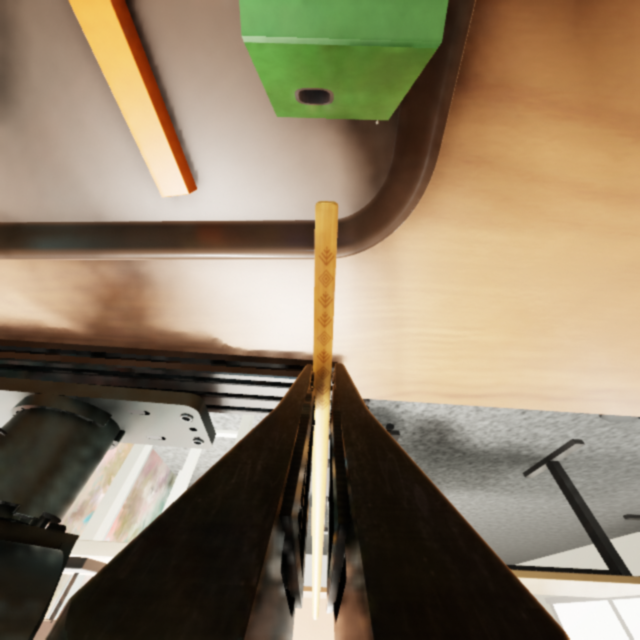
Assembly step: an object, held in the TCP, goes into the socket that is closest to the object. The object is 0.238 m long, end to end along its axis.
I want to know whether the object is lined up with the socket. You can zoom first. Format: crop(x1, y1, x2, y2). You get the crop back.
crop(210, 60, 470, 320)
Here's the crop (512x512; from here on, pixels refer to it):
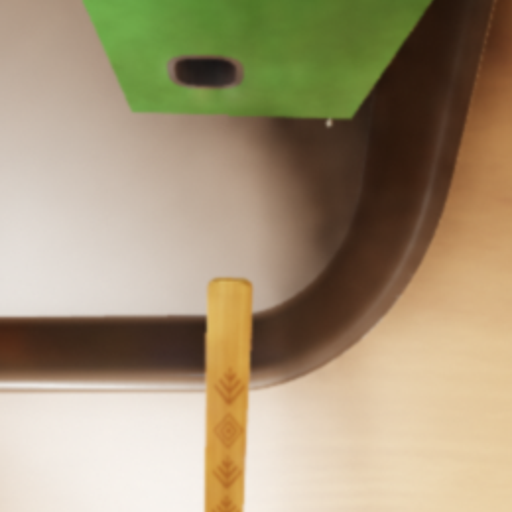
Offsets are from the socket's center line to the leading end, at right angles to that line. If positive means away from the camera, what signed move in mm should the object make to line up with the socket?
-4.1 mm
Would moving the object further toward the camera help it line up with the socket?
Yes
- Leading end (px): (230, 279)
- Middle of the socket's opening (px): (205, 73)
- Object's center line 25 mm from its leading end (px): (225, 442)
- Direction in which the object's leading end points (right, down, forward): [0.02, -0.93, -0.36]
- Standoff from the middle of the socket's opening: 23.1 mm
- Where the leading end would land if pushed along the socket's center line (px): (236, 87)
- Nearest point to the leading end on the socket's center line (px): (202, 276)
